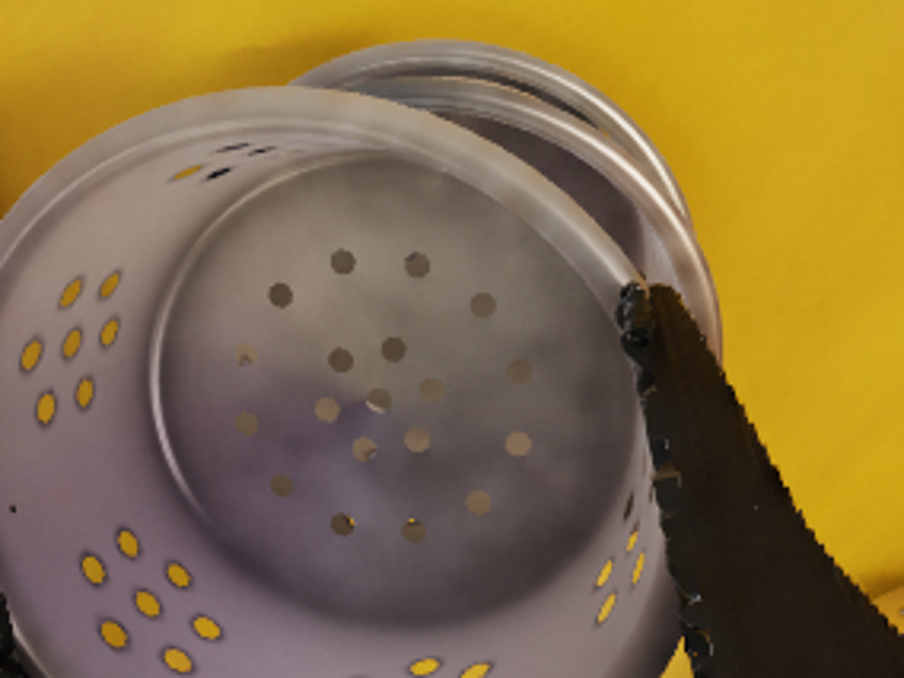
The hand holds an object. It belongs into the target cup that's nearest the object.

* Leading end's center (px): x=380, y=399
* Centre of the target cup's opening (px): x=422, y=372
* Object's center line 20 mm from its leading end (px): x=333, y=450
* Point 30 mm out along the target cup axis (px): x=390, y=502
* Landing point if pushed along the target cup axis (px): x=389, y=366
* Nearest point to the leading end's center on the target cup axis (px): x=414, y=405
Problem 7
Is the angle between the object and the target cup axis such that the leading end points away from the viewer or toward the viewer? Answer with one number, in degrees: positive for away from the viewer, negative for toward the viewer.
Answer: 10.5
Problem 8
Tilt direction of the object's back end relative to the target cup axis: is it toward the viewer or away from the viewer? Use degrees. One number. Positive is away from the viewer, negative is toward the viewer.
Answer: -10.5
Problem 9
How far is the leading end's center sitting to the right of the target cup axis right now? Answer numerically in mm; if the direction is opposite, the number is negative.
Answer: -4.1
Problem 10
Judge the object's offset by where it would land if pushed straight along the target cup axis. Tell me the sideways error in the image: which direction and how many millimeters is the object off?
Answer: Left, 4.1 mm
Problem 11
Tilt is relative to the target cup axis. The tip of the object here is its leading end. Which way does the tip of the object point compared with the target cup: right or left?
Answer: Right
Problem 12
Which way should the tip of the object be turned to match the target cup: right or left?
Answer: Left
